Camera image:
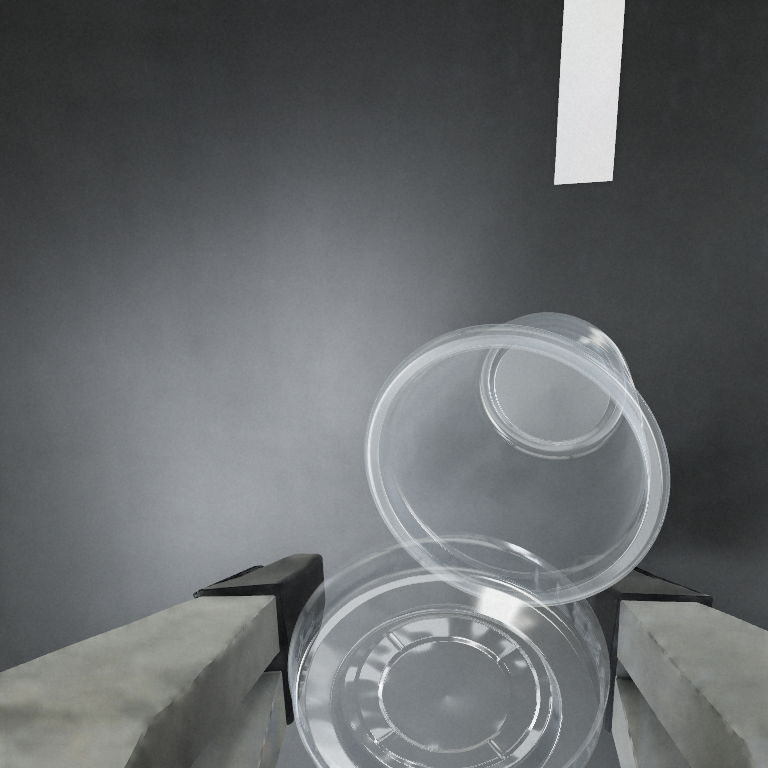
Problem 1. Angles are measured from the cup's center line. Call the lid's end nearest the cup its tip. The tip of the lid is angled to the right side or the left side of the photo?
It is angled to the left side.
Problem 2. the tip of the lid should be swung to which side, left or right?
right
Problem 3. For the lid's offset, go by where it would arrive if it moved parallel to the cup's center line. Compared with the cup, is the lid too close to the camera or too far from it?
Too far
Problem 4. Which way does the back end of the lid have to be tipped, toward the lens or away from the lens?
Away from the lens
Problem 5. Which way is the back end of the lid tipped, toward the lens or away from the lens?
Toward the lens
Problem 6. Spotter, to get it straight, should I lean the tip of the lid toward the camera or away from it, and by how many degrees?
Toward the camera, 10°
